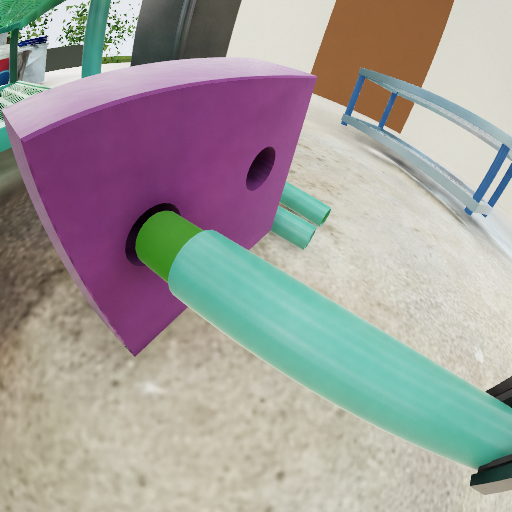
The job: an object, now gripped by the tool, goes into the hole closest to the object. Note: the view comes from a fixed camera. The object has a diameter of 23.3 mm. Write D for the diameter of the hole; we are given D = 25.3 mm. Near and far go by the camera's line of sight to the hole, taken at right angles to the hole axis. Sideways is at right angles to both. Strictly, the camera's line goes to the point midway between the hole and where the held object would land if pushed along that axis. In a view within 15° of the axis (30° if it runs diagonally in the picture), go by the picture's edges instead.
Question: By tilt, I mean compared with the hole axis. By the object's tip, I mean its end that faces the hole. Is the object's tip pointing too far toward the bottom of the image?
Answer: Yes
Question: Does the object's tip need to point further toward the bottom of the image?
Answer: No
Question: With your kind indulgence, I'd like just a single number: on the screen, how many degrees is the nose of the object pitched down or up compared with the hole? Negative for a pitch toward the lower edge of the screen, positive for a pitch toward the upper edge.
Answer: -2°
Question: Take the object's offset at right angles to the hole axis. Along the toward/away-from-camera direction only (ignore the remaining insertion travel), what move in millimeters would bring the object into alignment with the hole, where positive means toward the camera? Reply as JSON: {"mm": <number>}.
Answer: {"mm": -2}
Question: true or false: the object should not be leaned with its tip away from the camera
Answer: true
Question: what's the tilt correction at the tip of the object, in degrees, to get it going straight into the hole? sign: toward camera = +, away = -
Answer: +3°
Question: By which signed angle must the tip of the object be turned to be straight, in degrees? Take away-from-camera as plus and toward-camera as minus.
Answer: -3°
